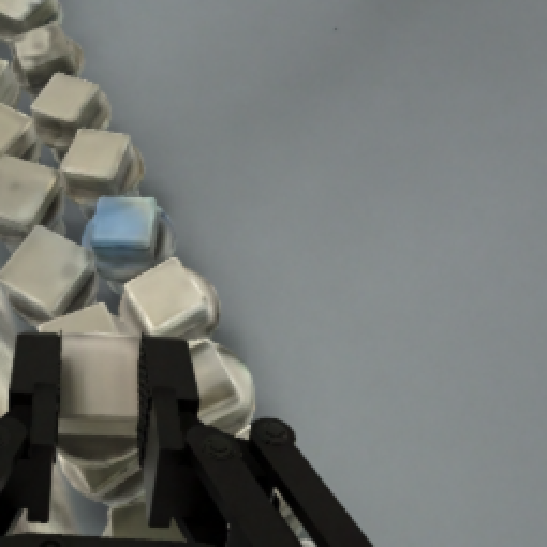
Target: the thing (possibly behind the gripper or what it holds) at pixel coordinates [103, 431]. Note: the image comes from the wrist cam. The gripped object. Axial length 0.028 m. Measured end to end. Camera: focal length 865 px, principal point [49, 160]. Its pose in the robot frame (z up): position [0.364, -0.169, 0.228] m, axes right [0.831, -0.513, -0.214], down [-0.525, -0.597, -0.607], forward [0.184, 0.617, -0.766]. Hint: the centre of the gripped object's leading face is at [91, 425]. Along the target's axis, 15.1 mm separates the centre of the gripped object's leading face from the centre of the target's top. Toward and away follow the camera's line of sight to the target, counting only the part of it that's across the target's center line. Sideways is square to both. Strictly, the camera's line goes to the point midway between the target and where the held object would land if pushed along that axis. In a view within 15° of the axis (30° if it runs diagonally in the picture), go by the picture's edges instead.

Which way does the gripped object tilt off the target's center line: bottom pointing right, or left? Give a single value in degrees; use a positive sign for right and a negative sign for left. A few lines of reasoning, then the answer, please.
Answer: Bottom at [91, 425]
20 mm back along its center line: [96, 390]
If it were straight, that would be at [74, 388]
The difference has a component of 19.3 px right
At about 4.98 px/mm, that's 19.3 / 4.98 = 3.9 mm
Its rear end leans asin(3.9 / 20) = 11° that way, so its bottom points left
Answer: -11

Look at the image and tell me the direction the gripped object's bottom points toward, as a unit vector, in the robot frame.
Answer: [-0.17, 0.14, -0.97]

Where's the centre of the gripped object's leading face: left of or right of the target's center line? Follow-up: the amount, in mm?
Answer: left, 1.9 mm

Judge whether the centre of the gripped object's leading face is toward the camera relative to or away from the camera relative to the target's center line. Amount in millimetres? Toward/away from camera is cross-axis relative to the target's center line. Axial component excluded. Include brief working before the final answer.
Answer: Bottom at [91, 425], target at [103, 431]
Gap along the axis ≈ 15.1 mm
Pushed straight on, it lands at [103, 449]
Its miss has a component of 16.0 px toward the camera
Scale that way ≈ 4.15 px/mm
Offset = 16.0 / 4.15 = 3.9 mm
Answer: toward, 3.9 mm

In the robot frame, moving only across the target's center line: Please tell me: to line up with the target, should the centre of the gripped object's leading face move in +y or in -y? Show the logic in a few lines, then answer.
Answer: Move right ≈ 1.9 mm, along [0.99, -0.17, 0.00]
Move away from the camera ≈ 3.9 mm, along [0.17, 0.99, 0.00]
y: 1.9 × -0.17 + 3.9 × 0.99 = 3.5 mm
Answer: +y

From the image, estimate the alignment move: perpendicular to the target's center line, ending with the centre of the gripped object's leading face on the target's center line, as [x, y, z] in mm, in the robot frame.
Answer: [2.5, 3.5, 0.0]

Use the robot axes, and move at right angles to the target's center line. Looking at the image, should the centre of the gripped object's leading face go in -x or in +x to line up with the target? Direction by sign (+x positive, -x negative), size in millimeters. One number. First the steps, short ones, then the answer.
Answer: Move right ≈ 1.9 mm, along [0.99, -0.17, 0.00]
Move away from the camera ≈ 3.9 mm, along [0.17, 0.99, 0.00]
x: 1.9 × 0.99 + 3.9 × 0.17 = 2.5 mm
Answer: 2.5

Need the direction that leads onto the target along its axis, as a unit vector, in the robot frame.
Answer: [0.00, 0.00, -1.00]

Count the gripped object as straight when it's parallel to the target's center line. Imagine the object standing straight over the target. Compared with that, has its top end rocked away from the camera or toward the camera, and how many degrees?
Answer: Toward the camera, 7 degrees.

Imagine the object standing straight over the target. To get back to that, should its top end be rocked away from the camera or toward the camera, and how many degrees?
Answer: Away from the camera, 7 degrees.
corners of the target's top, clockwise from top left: [43, 422], [115, 372], [166, 441], [91, 495]
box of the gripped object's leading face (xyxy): [47, 382, 136, 470]
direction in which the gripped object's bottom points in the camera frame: [-0.01, 0.60, 0.80]
